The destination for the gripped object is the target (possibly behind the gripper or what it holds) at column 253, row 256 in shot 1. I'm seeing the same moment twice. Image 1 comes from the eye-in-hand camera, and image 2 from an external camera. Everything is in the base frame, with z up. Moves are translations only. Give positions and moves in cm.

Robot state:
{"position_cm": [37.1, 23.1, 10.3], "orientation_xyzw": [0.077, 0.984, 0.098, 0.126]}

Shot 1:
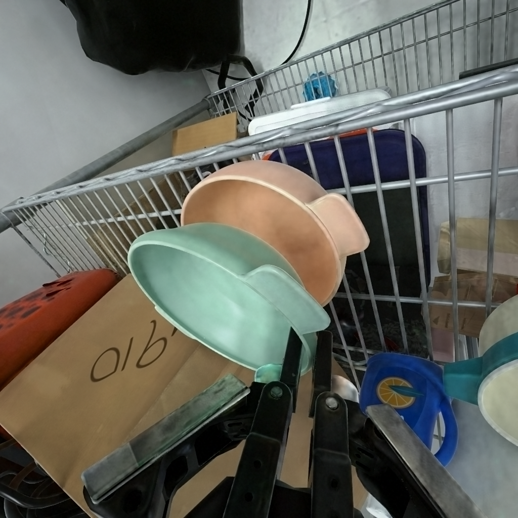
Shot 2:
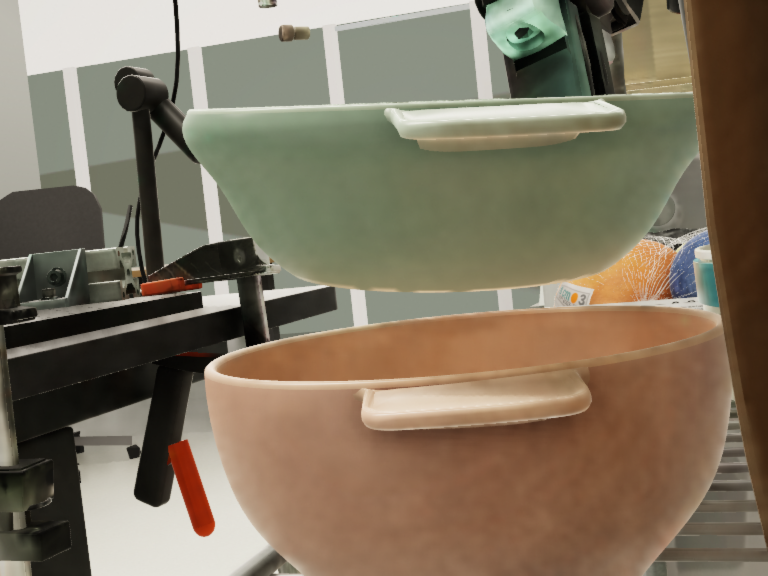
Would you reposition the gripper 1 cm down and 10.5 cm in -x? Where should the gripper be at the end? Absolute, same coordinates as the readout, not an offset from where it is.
[26.6, 23.1, 9.3]
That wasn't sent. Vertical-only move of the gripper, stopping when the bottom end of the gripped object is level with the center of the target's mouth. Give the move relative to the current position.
[0.0, 0.0, -1.7]
